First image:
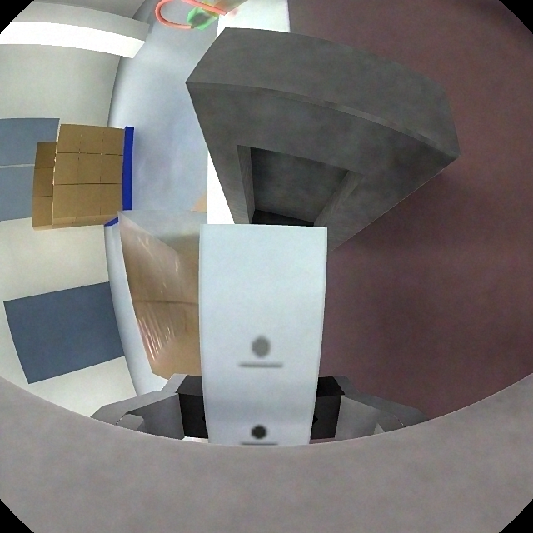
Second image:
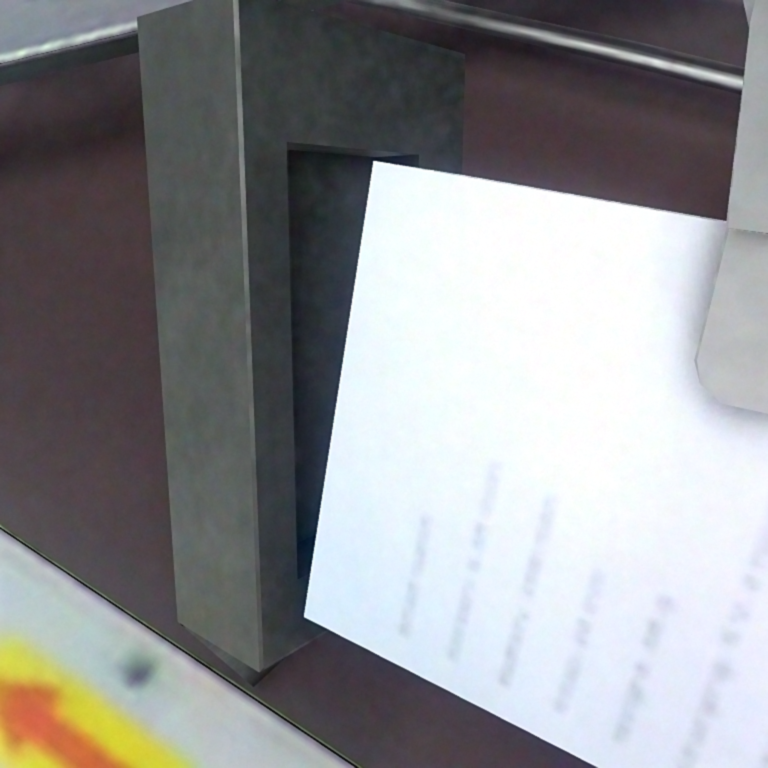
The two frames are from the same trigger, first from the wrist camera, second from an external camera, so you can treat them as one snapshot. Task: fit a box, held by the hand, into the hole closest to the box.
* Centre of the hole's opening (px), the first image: (287, 209)
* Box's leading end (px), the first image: (261, 236)
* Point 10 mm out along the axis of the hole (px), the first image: (282, 231)
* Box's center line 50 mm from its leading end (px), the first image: (259, 350)
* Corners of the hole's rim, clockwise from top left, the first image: (236, 144), (365, 175), (310, 241), (250, 227)
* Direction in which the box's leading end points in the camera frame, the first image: [0.03, -1.00, -0.04]
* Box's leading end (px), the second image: (385, 391)
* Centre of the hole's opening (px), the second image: (359, 361)
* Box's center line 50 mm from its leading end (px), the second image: (666, 484)
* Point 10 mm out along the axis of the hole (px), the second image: (398, 368)
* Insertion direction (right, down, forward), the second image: [-0.76, -0.15, 0.63]
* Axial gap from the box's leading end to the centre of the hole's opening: 13 mm
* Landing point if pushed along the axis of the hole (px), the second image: (332, 380)
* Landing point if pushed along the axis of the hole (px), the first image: (269, 207)

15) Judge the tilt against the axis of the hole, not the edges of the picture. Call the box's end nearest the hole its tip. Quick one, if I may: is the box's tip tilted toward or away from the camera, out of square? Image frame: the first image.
Toward

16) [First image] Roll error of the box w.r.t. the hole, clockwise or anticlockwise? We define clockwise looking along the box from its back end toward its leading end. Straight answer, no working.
Clockwise

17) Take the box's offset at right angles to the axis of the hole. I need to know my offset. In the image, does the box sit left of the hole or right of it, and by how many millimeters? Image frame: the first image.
Left of it, 8 mm

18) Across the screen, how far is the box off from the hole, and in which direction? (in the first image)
8 mm to the left

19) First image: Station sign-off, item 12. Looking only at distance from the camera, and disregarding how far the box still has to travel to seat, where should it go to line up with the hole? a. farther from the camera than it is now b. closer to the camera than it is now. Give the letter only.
b

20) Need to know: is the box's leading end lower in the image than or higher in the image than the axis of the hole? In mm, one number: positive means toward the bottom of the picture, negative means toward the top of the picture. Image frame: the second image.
5

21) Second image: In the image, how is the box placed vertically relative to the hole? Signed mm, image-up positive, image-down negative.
-5 mm
